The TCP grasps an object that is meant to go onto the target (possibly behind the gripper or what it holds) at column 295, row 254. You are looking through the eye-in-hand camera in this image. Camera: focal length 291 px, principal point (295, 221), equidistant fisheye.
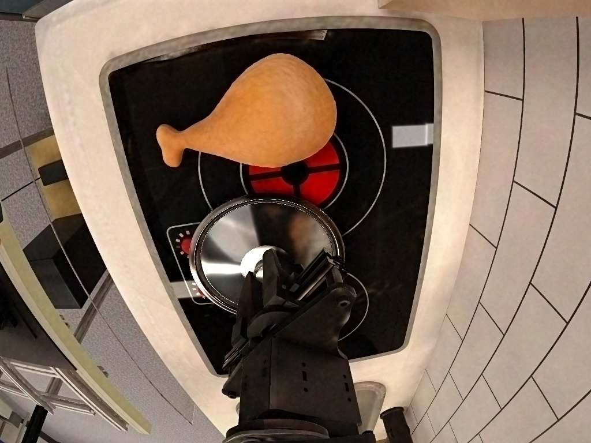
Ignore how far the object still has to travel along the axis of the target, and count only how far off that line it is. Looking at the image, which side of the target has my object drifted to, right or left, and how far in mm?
Left, 18.9 mm
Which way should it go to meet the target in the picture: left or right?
Right
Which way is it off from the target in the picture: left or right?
Left
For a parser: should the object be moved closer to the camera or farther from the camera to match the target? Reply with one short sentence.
It should be moved closer to the camera.
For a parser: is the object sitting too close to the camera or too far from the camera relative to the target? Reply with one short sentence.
It is too far from the camera.
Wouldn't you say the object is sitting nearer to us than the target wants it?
No
